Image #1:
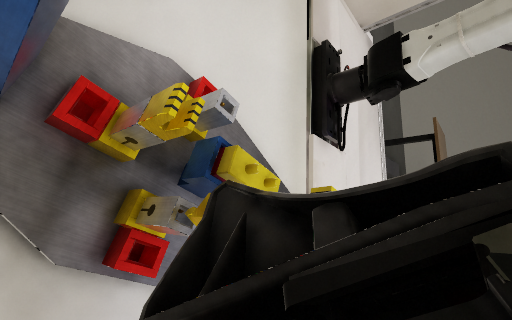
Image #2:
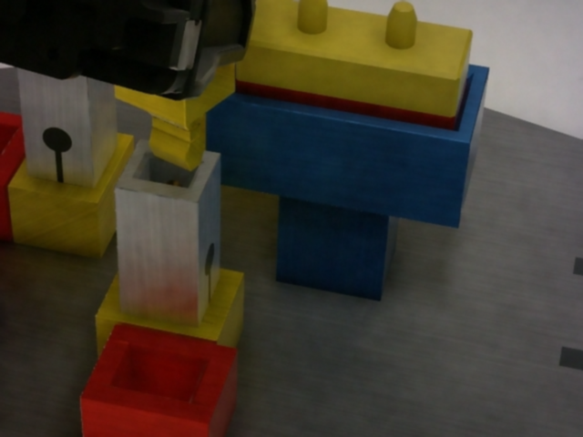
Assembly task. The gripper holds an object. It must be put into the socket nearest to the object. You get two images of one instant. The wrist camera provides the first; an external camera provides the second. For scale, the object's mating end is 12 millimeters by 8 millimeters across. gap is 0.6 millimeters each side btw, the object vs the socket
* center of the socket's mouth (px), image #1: x=186, y=216
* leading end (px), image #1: x=191, y=217
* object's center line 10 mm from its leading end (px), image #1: x=200, y=217
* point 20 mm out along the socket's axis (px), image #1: x=204, y=218
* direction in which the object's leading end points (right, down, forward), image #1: [-0.75, 0.17, 0.64]
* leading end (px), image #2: x=177, y=160
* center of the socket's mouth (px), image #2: x=168, y=169
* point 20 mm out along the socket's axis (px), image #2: x=167, y=106
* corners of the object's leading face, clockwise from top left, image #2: x=152, y=156, x=165, y=147, x=202, y=163, x=189, y=173
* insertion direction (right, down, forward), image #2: [-0.04, 0.76, 0.65]
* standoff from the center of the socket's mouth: 3.1 mm
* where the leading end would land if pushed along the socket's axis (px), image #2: x=177, y=169
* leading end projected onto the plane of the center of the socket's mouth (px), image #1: x=189, y=217
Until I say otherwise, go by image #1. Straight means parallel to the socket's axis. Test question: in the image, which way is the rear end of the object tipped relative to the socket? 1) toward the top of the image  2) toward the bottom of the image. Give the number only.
1
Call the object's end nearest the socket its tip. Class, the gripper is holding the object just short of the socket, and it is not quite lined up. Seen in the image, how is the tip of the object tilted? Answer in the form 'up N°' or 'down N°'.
down 3.3°
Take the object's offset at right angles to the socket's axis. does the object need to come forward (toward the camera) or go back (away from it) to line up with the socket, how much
forward, 2.3 mm
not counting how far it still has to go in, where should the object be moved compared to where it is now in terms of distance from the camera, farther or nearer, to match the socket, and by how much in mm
nearer, 2.3 mm
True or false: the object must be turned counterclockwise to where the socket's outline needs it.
True
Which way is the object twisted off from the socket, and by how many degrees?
Clockwise, 21.3°
